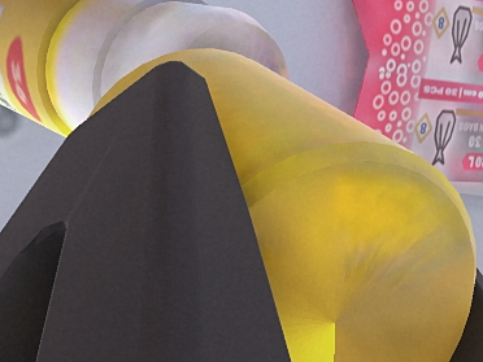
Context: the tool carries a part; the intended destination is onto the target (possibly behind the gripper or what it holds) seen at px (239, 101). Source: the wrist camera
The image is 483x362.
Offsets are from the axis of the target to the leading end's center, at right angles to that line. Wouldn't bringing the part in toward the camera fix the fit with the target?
No

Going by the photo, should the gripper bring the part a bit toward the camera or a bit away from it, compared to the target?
A bit away from the camera, 6 mm.

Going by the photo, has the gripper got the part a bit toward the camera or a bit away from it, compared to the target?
A bit toward the camera, 6 mm.

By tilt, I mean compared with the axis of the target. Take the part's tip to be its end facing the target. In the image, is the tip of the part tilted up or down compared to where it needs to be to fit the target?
up

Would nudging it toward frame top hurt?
No

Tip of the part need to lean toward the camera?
Yes
